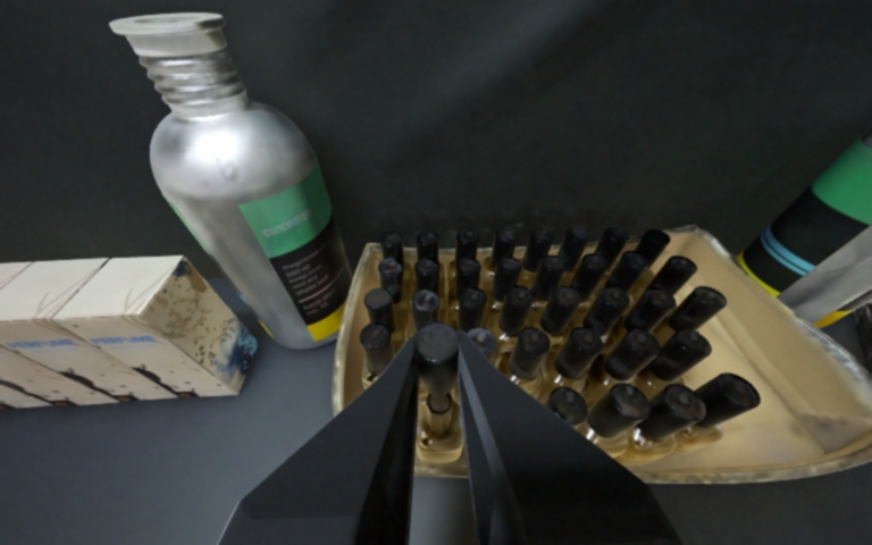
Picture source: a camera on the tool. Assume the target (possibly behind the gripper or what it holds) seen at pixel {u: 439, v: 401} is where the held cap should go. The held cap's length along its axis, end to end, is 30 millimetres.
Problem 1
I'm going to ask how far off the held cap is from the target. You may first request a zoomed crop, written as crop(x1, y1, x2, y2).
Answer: crop(370, 320, 490, 440)
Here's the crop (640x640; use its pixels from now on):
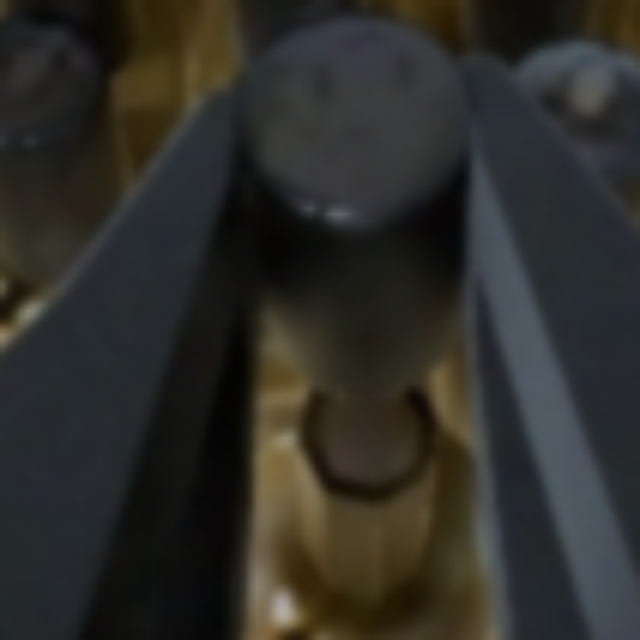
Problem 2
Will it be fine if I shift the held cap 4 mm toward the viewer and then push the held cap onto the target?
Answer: Yes. It's already straight, so go ahead.
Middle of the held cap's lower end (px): x=365, y=298
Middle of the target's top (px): x=368, y=430
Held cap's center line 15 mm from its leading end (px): x=359, y=211
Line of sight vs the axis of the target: 20°
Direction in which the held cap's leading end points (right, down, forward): [0.03, 0.67, 0.74]
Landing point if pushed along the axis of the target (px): x=363, y=377
